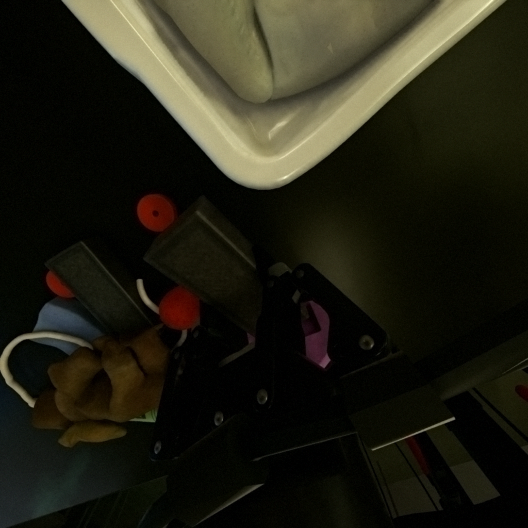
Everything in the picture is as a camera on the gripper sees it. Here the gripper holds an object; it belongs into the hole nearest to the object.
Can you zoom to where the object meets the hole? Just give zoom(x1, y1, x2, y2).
zoom(120, 170, 350, 400)
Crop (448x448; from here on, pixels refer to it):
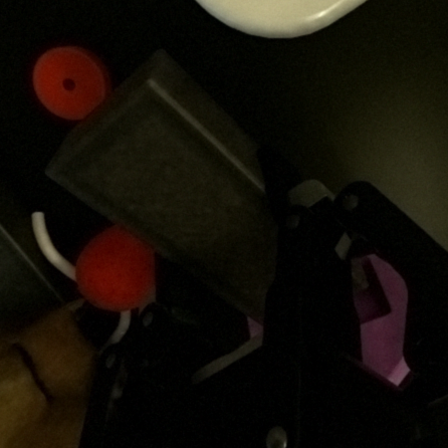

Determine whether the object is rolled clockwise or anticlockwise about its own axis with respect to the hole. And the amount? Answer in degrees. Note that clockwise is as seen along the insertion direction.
1° anticlockwise

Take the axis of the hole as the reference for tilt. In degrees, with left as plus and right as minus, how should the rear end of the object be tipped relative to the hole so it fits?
-18°

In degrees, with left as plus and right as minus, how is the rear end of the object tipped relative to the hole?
+18°

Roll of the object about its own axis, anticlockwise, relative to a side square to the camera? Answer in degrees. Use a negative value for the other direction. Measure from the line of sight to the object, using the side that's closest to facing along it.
-28

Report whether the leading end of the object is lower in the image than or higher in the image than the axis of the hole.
Higher

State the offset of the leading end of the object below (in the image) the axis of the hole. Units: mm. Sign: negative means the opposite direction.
-2.2

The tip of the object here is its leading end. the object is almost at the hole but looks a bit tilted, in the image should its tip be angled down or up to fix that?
its tip should be angled up.

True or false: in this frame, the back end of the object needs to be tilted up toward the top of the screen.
False

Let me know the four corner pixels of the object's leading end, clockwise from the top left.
(275, 293), (354, 243), (371, 288), (281, 340)

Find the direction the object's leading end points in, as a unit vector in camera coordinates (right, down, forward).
[0.62, 0.61, 0.49]

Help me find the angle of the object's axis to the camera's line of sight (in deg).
47

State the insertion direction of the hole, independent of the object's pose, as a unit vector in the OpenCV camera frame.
[0.35, 0.58, 0.73]

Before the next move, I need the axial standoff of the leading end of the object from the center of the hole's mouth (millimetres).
9.4

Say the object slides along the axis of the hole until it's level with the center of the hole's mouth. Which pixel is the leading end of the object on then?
(324, 298)

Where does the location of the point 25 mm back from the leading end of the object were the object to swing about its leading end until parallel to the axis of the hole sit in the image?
(302, 267)
